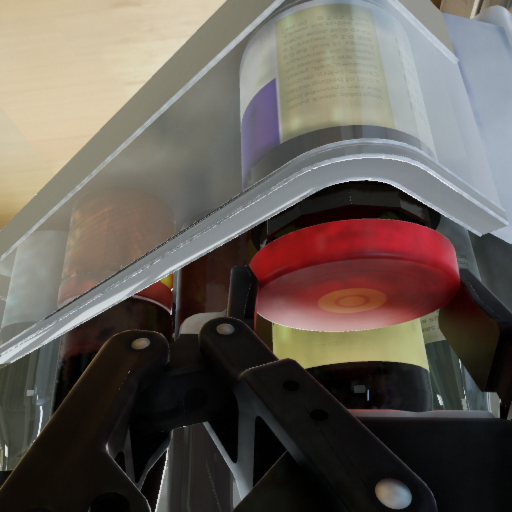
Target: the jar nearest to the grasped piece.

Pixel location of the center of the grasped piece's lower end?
[348, 268]

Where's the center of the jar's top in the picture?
[346, 251]

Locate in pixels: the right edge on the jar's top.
[435, 241]

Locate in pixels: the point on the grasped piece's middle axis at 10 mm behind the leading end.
[351, 298]

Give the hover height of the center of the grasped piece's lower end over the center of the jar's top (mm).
9.3

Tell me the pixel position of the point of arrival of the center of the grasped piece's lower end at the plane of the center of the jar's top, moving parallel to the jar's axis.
[345, 243]

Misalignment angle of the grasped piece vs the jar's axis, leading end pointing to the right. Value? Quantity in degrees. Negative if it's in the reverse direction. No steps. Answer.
1

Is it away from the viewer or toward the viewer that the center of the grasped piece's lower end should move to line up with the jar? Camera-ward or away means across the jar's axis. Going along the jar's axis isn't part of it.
Away

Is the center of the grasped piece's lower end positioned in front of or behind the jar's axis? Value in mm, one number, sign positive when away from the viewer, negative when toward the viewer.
-6.1
